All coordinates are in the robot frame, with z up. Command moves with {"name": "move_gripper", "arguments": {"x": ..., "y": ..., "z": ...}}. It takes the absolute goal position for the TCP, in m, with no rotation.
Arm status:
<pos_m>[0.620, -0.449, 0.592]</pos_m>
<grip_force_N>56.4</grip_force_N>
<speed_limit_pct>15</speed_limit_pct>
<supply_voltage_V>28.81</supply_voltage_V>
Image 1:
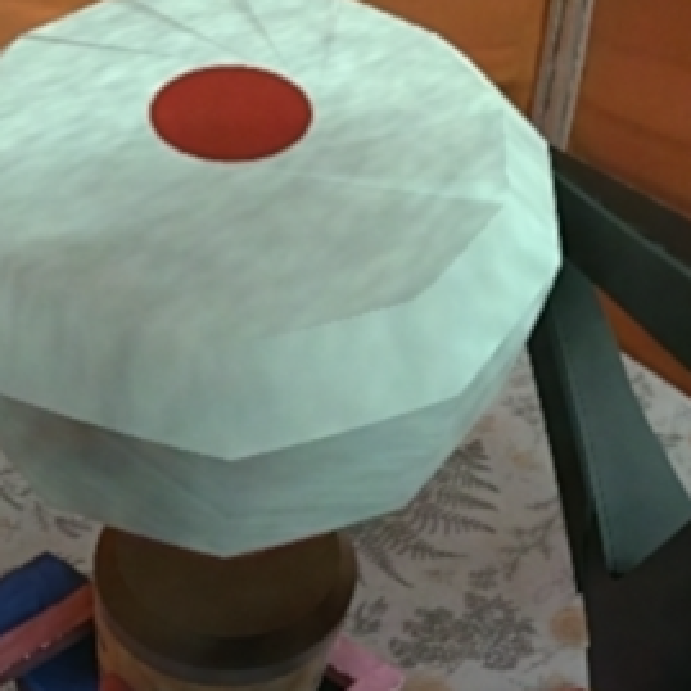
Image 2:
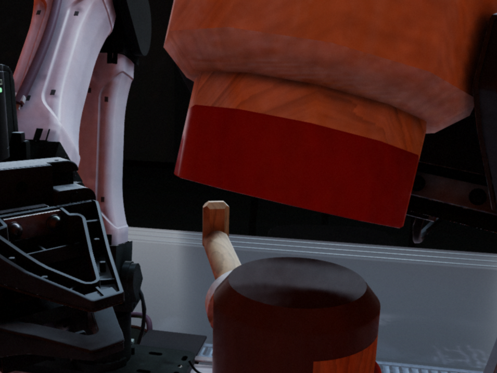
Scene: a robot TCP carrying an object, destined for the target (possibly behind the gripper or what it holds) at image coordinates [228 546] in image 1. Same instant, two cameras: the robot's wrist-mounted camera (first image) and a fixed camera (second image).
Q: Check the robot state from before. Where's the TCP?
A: [0.620, -0.449, 0.592]
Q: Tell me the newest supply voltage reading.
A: 28.81 V
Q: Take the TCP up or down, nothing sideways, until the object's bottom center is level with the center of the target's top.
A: {"name": "move_gripper", "arguments": {"x": 0.620, "y": -0.449, "z": 0.567}}
